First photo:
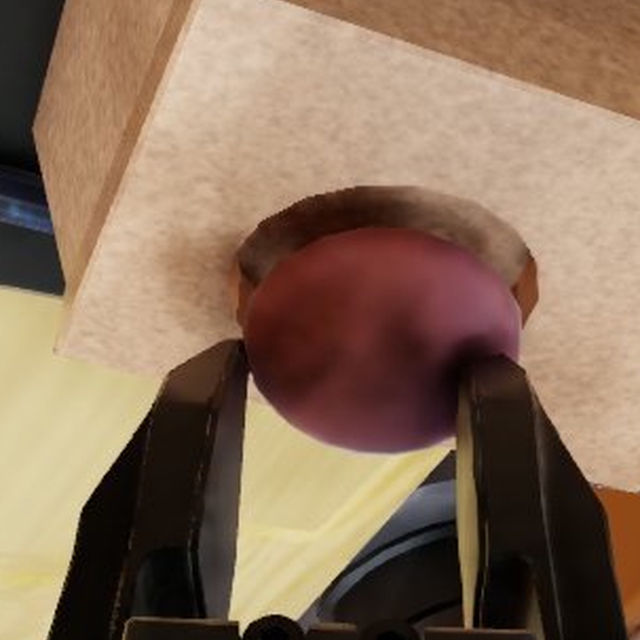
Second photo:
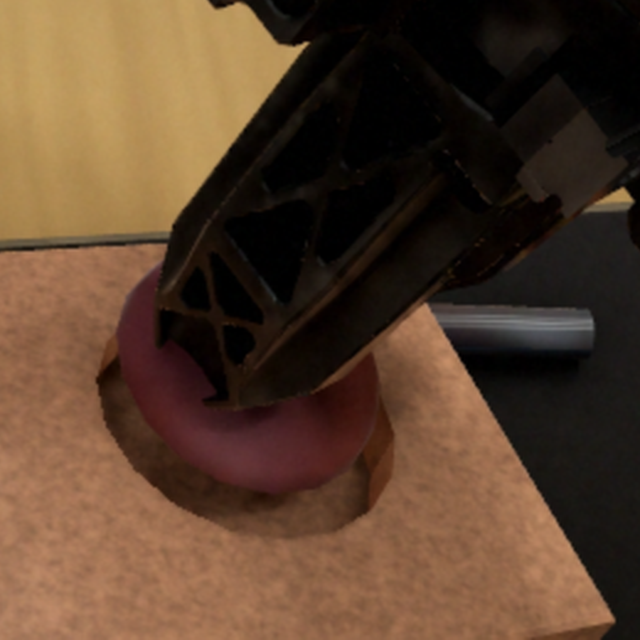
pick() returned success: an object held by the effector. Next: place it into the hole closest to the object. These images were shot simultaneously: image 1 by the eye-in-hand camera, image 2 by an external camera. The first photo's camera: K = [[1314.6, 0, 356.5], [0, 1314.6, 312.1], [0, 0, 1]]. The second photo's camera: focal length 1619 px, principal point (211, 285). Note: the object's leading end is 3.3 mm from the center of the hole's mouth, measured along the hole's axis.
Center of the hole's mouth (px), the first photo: (382, 293)
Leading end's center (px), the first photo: (382, 326)
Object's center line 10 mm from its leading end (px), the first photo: (382, 376)
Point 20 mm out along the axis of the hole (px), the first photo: (383, 409)
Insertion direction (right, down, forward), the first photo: [0.01, -0.78, 0.62]
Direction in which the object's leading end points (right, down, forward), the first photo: [0.01, -0.67, 0.74]
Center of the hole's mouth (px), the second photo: (249, 408)
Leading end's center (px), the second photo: (240, 377)
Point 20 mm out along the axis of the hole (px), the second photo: (296, 314)
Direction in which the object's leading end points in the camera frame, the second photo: [-0.41, 0.58, 0.71]
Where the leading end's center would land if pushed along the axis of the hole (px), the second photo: (233, 392)
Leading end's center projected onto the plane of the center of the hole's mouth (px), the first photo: (382, 308)

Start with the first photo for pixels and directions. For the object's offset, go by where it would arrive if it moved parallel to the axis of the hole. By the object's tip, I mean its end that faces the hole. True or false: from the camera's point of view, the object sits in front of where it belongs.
False

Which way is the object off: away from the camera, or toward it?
away

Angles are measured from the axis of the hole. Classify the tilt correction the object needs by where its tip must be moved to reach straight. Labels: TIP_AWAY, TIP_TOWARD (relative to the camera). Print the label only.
TIP_TOWARD
